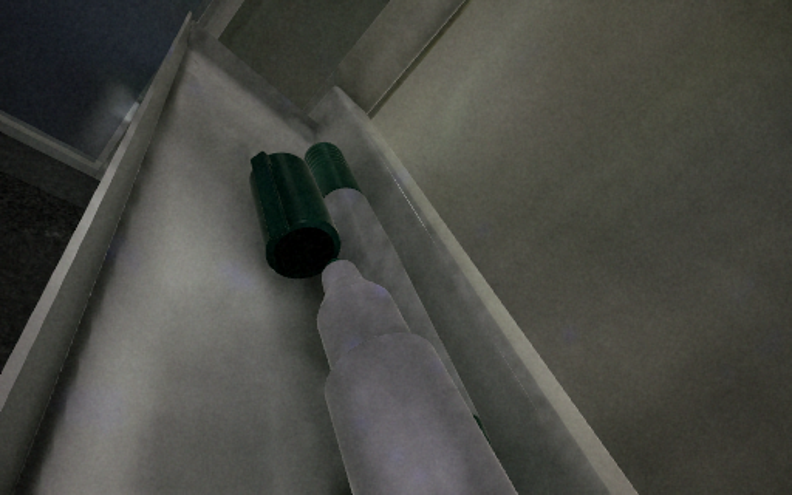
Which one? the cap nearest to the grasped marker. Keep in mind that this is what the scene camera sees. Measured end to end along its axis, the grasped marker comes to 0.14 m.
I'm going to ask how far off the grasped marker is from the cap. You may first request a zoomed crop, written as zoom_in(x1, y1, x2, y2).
zoom_in(100, 110, 440, 450)
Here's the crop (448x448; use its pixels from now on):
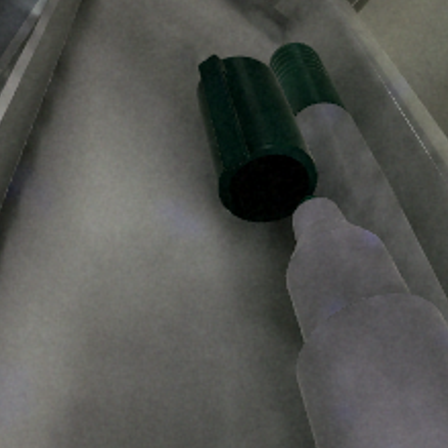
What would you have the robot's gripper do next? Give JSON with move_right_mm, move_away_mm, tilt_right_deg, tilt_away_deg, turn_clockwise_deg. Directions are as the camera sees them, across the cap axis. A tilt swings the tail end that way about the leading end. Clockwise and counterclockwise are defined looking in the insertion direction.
{"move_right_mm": -5.0, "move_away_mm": 5.9, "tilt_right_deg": -1, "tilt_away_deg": 6, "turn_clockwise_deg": 0}
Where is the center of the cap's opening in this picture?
(270, 186)
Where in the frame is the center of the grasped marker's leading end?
(309, 201)
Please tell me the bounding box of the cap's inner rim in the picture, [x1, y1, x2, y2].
[229, 154, 309, 216]
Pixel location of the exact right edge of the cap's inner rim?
(308, 173)
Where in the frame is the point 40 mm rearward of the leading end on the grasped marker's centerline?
(404, 425)
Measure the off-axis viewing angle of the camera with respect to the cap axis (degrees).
41 degrees
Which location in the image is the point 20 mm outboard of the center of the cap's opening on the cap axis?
(297, 269)
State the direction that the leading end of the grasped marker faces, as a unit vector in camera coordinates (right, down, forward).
[-0.35, -0.53, 0.77]
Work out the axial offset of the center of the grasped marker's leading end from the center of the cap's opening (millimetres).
13 mm
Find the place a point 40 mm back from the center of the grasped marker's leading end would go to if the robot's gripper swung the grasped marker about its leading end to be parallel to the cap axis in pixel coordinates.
(406, 446)
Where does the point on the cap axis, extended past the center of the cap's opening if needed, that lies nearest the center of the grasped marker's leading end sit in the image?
(287, 237)
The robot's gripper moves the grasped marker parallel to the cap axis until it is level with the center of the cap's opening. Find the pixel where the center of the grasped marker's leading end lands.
(289, 152)
